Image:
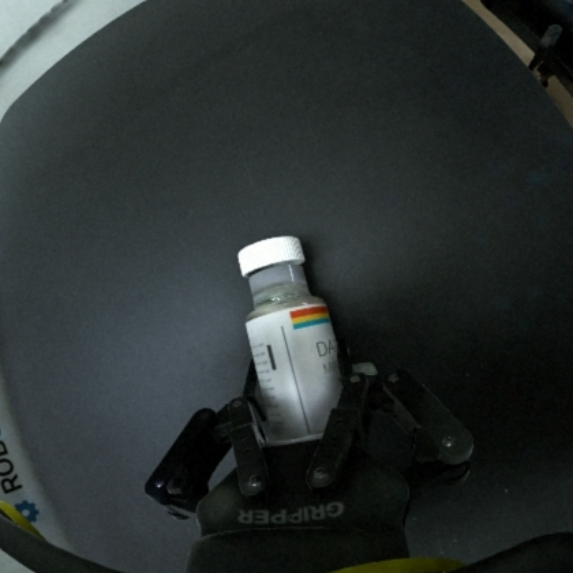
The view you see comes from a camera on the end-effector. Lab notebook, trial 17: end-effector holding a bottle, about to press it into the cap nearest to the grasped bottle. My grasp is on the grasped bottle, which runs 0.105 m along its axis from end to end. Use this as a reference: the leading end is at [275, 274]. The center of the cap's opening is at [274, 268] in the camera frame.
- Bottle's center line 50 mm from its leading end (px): [295, 351]
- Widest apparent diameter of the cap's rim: 56 px
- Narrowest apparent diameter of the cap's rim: 10 px
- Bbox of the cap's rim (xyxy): [246, 260, 301, 276]
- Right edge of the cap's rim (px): [301, 261]
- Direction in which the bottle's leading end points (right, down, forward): [-0.24, -0.90, 0.35]
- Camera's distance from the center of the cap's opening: 19.5 cm
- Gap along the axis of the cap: 3 mm
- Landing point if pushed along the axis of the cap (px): [274, 269]
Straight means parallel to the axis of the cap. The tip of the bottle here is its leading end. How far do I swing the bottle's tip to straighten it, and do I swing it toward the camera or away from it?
6°, toward the camera
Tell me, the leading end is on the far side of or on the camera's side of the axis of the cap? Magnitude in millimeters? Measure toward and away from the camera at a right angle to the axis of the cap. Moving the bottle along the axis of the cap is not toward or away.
Can't tell exactly from this view: somewhere between 9 mm to the camera's side and 13 mm to the far side. A closer look or another angle would help.
